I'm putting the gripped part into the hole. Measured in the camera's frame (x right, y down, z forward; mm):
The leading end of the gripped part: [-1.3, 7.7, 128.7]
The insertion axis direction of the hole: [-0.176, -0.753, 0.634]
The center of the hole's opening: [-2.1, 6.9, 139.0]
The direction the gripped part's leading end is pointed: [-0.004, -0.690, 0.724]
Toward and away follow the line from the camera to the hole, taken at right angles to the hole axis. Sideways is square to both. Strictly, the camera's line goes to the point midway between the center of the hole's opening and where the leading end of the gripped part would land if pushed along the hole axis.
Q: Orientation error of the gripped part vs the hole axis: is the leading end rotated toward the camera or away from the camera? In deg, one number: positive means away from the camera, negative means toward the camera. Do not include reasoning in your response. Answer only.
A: 8
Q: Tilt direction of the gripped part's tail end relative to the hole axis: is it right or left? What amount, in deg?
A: left, 9°
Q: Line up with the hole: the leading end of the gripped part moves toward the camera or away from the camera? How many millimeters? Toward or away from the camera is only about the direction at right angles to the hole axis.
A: away, 7.4 mm
